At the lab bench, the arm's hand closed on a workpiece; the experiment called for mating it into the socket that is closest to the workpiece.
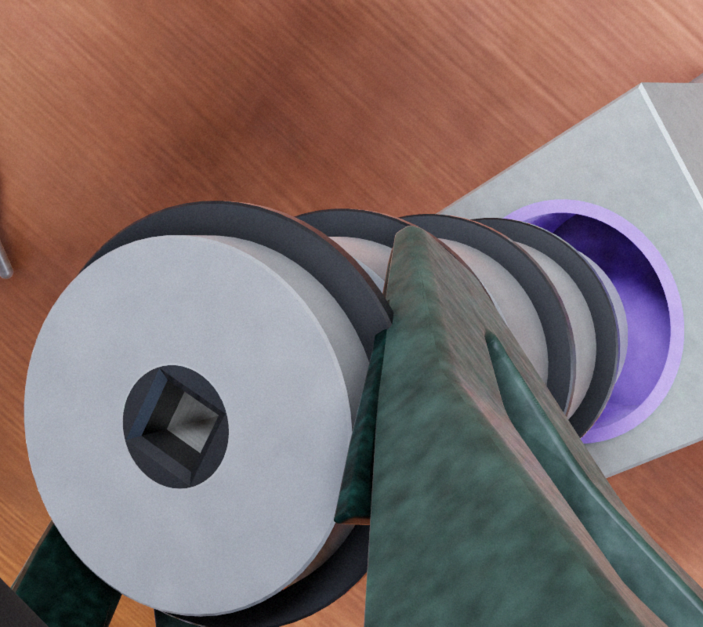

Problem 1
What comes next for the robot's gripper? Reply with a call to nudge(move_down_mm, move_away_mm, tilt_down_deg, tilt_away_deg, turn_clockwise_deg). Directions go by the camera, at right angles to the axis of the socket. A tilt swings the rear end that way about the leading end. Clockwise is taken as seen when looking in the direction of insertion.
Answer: nudge(-0.2, -4.6, 1, 15, 0)
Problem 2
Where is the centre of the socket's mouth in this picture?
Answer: (563, 322)
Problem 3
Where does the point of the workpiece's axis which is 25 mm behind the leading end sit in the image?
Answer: (493, 343)
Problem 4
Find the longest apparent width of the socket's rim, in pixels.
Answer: 221
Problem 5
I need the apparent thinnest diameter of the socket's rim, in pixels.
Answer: 198
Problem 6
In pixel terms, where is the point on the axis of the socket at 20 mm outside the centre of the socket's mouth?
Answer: (511, 338)
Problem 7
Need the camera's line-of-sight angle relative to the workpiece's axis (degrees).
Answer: 15
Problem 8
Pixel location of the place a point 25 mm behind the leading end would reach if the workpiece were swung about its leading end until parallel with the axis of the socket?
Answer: (462, 355)
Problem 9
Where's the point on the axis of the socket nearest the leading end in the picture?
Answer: (550, 326)
